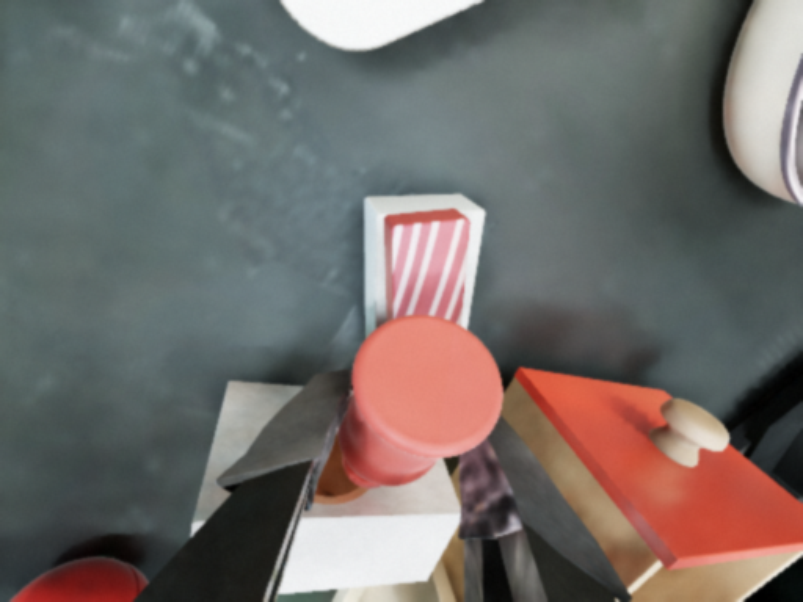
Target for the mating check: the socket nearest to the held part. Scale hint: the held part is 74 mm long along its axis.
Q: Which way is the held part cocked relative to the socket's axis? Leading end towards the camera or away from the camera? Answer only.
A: away
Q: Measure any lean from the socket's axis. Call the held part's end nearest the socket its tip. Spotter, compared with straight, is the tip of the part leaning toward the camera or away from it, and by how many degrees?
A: Away from the camera, 28°
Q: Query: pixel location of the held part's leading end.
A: [370, 457]
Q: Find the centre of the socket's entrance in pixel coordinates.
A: [329, 458]
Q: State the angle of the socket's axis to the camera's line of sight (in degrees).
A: 41°
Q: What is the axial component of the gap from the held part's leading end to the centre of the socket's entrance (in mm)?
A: 5.8 mm
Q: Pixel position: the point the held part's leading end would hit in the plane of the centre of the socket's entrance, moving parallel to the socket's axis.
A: [366, 468]
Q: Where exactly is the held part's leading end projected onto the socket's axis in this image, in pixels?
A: [332, 447]
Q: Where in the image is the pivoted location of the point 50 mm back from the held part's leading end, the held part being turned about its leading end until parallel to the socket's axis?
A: [412, 343]
